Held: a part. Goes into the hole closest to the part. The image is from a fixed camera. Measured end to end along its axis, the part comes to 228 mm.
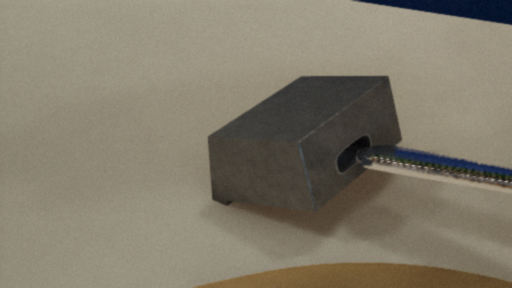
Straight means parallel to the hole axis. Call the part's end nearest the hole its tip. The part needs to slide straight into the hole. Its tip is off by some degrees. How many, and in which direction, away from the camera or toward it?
4 degrees, toward the camera.
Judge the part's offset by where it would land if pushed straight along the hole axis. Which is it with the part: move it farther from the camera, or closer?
Move it closer to the camera, 4 mm.
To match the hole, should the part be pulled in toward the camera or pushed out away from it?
Pulled in
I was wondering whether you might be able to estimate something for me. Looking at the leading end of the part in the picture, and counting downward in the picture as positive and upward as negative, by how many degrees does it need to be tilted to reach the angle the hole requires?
+6°
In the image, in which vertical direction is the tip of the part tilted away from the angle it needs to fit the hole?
Up
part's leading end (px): [361, 152]
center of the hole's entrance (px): [354, 153]
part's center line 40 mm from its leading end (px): [465, 172]
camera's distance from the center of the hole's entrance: 31.4 cm
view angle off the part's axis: 60°
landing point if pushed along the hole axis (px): [360, 152]
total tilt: 7°
